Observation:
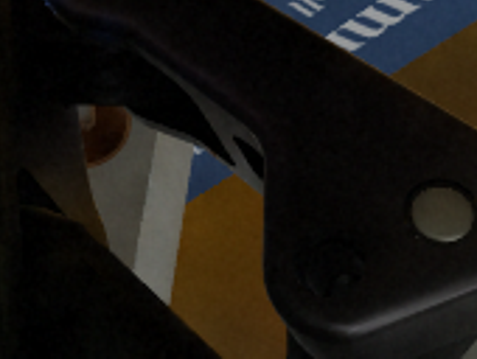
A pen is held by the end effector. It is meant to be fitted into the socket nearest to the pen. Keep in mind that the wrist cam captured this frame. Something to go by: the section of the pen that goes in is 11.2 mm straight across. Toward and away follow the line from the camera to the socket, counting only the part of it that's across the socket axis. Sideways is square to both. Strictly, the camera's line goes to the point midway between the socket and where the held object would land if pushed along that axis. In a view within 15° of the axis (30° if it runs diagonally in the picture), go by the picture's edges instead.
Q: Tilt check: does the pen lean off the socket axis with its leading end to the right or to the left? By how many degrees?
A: Right, 1°

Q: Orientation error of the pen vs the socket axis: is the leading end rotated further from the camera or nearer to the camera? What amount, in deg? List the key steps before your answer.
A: Leading end at (87, 122)
10 mm back along its center line: (68, 95)
If it were straight, that would be at (71, 99)
The difference has a component of 4.6 px further from the camera
At about 4.3 px/mm, that's 4.6 / 4.3 = 1.1 mm
Its rear end leans asin(1.1 / 10) = 6° that way, so its leading end points nearer to the camera
=> Nearer, 6°

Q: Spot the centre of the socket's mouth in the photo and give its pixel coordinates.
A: (87, 125)

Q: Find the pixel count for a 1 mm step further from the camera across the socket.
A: 4.2

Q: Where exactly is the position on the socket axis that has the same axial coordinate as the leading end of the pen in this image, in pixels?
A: (82, 117)

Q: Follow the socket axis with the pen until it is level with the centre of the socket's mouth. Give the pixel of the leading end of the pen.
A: (92, 130)
